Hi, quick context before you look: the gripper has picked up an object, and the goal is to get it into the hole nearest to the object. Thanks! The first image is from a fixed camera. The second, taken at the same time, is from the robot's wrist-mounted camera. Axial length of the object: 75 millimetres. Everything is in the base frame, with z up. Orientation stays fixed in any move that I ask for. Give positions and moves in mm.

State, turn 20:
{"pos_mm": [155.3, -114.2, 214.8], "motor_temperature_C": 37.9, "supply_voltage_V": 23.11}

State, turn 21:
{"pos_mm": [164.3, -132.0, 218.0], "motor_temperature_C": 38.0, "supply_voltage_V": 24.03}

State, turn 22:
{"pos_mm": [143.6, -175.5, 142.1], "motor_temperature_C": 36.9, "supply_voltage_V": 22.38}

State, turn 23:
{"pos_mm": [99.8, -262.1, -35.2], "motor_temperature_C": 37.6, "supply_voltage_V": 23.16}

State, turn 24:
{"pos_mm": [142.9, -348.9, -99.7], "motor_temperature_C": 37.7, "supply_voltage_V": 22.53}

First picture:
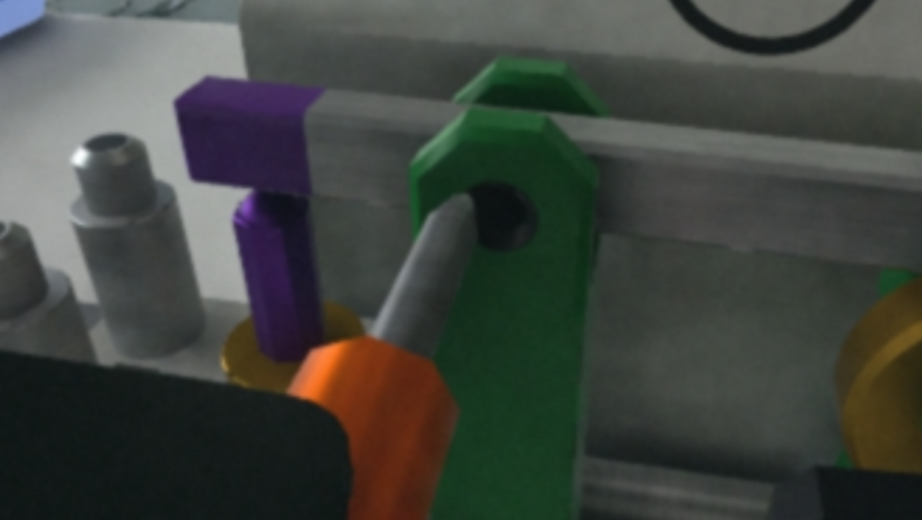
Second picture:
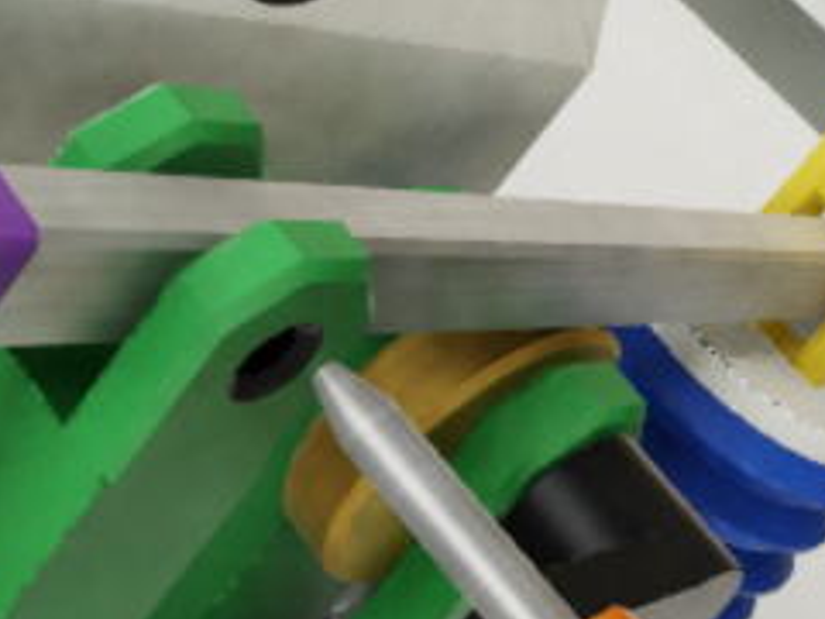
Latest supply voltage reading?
22.53 V
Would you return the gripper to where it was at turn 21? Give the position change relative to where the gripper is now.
[21.4, 216.9, 317.7]
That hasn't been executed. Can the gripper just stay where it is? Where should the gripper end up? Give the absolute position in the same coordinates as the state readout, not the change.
[142.9, -348.9, -99.7]
